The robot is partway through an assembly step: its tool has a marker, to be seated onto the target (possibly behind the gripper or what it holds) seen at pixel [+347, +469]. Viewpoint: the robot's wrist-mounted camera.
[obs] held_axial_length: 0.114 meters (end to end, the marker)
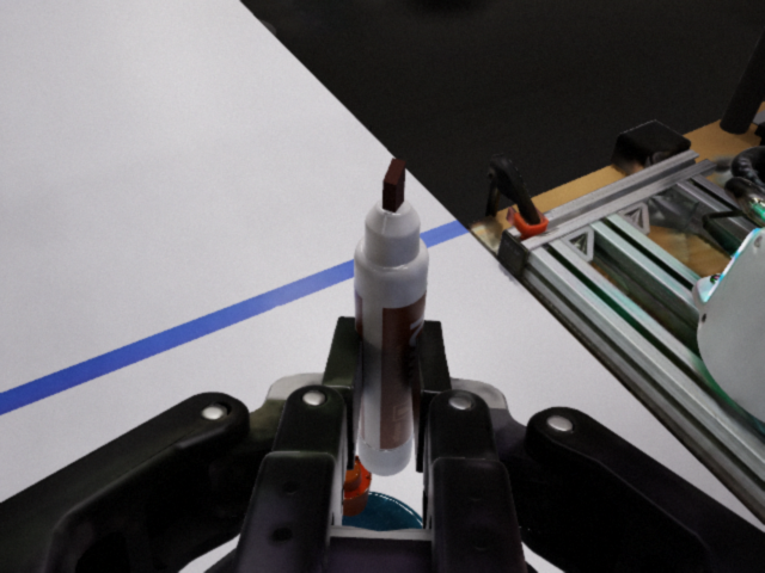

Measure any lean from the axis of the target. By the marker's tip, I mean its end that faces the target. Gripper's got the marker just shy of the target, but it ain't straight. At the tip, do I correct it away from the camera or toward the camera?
Away
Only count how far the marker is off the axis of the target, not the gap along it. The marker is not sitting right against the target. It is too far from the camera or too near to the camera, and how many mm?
Too near to the camera, by 9.3 mm.
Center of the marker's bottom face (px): (384, 451)
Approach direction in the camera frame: [0.00, 0.68, 0.73]
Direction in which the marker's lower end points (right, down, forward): [-0.01, 0.70, 0.71]
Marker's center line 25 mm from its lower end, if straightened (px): (384, 413)
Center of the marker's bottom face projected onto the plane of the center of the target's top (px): (384, 490)
